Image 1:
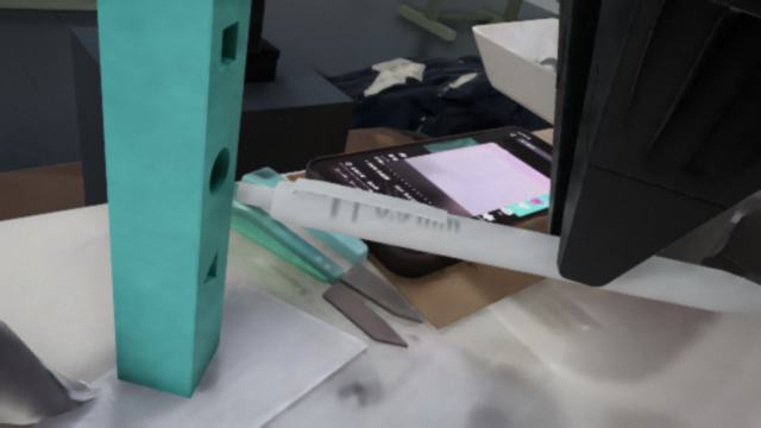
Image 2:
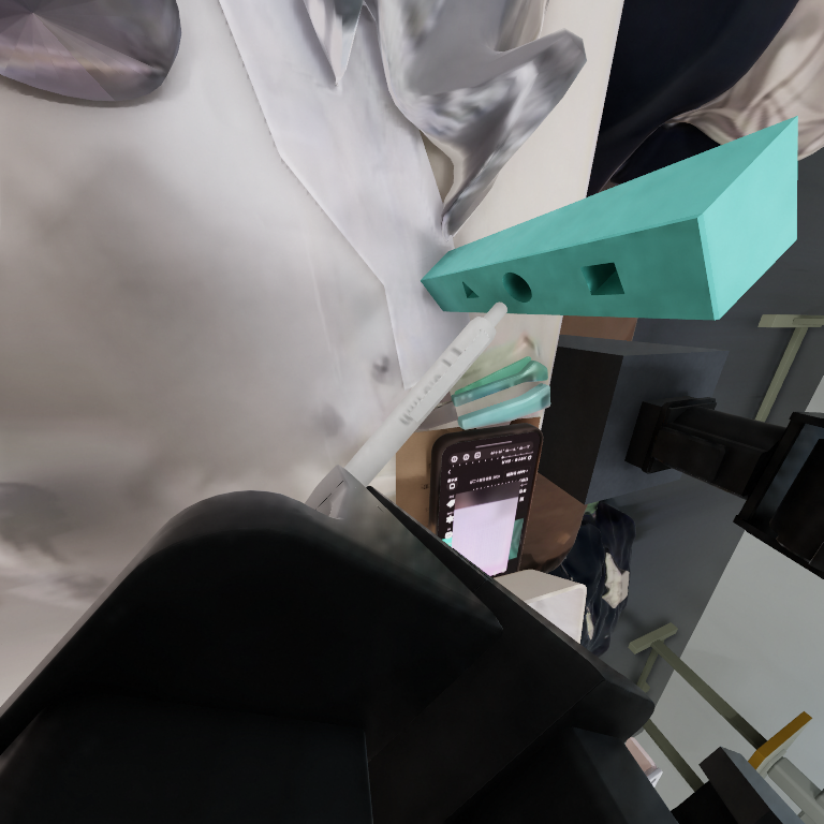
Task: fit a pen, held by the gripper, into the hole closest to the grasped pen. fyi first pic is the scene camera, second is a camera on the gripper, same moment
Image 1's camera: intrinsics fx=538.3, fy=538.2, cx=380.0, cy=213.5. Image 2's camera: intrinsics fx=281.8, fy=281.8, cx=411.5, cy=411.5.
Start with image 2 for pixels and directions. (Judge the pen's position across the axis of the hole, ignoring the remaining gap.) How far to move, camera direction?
8 mm toward the camera.

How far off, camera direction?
8 mm too far from the camera.

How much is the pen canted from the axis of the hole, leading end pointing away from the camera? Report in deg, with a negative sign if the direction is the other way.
1

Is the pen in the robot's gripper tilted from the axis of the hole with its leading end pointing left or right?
left
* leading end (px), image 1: [238, 191]
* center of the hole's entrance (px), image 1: [219, 172]
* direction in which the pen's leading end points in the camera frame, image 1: [-0.98, -0.21, -0.02]
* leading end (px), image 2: [502, 306]
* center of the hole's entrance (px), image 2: [516, 287]
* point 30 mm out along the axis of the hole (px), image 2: [451, 355]
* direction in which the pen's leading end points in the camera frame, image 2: [0.65, -0.76, 0.01]
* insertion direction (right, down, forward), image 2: [0.70, -0.72, 0.00]
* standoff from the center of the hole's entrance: 3 mm
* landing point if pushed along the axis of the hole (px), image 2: [509, 299]
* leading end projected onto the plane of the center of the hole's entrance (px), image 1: [225, 188]

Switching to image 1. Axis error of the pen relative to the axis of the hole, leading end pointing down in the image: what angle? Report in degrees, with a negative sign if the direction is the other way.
3

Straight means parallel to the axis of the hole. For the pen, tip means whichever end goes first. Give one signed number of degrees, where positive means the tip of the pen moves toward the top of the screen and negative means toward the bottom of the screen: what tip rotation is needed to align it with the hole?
3
